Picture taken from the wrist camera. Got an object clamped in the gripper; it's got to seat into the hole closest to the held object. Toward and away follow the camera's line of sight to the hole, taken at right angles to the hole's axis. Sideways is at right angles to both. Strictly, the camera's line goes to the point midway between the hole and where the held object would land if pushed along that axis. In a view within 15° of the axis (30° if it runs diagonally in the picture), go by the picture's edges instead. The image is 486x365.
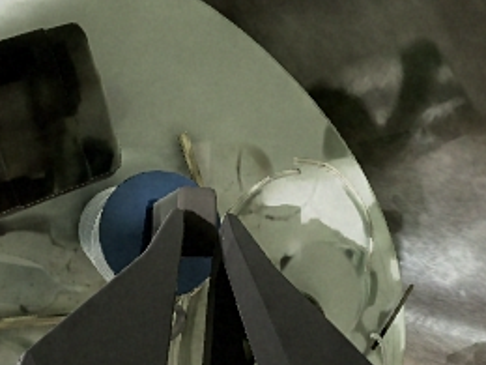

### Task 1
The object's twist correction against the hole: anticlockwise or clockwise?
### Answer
The twist correction is clockwise.
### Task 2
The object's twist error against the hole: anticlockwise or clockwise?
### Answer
The twist error is anticlockwise.
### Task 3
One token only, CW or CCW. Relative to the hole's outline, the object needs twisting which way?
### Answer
CW
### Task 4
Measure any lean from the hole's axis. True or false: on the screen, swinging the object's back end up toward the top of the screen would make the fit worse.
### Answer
False
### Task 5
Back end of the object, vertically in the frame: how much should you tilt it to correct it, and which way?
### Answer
4.3°, up
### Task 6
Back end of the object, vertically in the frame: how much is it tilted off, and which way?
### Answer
4.3°, down
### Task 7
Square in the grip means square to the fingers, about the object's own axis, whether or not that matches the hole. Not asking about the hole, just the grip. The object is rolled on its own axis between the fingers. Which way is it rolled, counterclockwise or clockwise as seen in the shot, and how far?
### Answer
Counterclockwise, 11.1°
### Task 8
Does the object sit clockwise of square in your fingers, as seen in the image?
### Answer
No
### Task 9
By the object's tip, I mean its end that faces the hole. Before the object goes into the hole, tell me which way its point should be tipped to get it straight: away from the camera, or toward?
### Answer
Toward
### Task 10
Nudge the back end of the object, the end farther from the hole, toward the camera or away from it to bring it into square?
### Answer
Away from it
